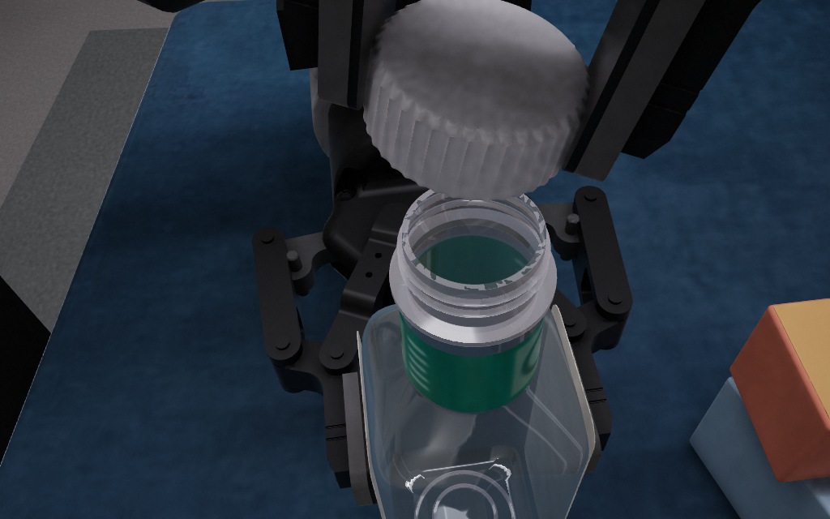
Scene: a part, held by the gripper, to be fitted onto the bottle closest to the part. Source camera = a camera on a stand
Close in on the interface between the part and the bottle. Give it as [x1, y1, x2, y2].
[310, 0, 740, 430]
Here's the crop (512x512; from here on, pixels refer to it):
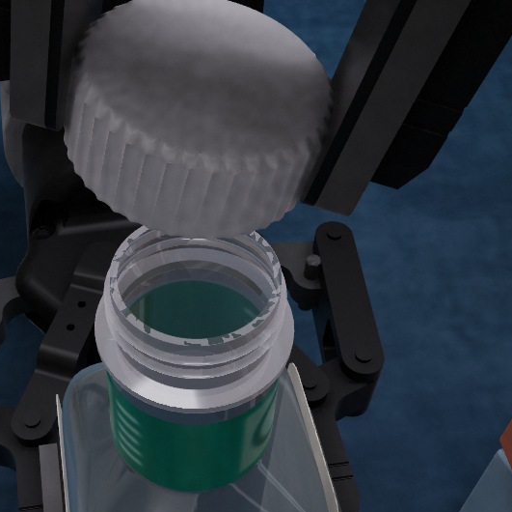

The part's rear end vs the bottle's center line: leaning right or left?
Right

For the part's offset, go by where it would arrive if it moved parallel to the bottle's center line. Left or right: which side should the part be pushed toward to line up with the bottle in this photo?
right

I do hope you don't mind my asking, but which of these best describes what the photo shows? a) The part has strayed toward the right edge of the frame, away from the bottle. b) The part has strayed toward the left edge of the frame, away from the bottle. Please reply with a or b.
b

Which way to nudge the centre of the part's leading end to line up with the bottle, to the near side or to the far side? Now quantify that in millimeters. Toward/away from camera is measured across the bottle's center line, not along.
Near side, 0.4 mm

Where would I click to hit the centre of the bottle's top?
(194, 274)

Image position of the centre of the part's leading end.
(187, 145)

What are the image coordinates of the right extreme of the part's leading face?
(308, 164)

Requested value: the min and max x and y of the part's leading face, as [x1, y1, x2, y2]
[62, 64, 308, 241]

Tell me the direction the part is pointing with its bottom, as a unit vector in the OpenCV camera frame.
[-0.15, 0.58, 0.80]

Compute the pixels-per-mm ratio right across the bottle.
5.7

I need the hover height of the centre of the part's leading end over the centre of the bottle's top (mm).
29.0 mm

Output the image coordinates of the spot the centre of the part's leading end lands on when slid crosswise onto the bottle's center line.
(197, 147)

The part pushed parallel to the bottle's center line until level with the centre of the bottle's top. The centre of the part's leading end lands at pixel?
(186, 272)

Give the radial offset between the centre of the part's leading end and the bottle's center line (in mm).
1.5 mm
